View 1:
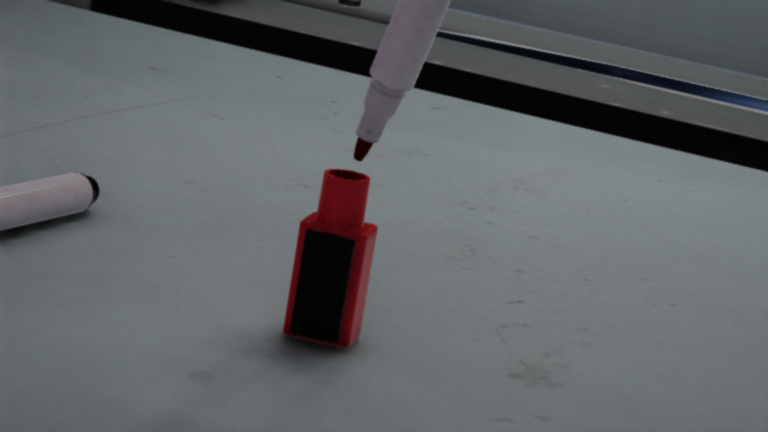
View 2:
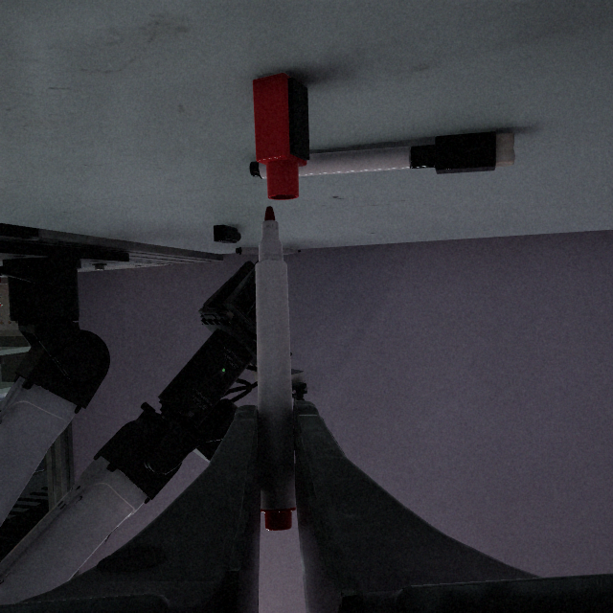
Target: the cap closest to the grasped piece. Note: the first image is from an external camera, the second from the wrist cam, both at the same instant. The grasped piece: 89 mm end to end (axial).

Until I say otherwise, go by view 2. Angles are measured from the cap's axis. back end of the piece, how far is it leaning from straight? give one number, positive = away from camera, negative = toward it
-17°
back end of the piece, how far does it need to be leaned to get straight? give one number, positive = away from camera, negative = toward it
+17°
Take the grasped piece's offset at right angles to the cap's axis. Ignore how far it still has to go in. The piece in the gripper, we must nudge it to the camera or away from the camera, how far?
To the camera, 1.7 mm.
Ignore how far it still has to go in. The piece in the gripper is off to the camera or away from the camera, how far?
Away from the camera, 1.7 mm.
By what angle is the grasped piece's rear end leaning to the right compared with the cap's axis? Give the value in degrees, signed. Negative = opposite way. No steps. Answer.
0
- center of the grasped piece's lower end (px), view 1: (357, 159)
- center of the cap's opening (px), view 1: (347, 174)
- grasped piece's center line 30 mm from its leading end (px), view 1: (413, 26)
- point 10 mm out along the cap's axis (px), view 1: (355, 125)
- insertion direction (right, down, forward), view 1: [-0.16, 0.96, 0.24]
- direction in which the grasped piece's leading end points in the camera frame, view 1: [-0.36, 0.84, 0.41]
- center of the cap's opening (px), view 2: (283, 197)
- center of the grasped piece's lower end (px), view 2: (269, 207)
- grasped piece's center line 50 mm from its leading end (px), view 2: (274, 375)
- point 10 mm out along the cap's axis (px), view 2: (284, 231)
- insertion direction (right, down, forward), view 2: [-0.04, -1.00, -0.02]
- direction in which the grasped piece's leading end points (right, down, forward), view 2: [-0.05, -0.96, 0.27]
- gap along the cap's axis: 2.4 mm
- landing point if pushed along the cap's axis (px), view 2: (269, 198)
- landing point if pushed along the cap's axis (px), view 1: (355, 171)
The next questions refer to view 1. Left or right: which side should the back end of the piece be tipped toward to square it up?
Left
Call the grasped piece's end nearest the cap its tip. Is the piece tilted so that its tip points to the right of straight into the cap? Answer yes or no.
no
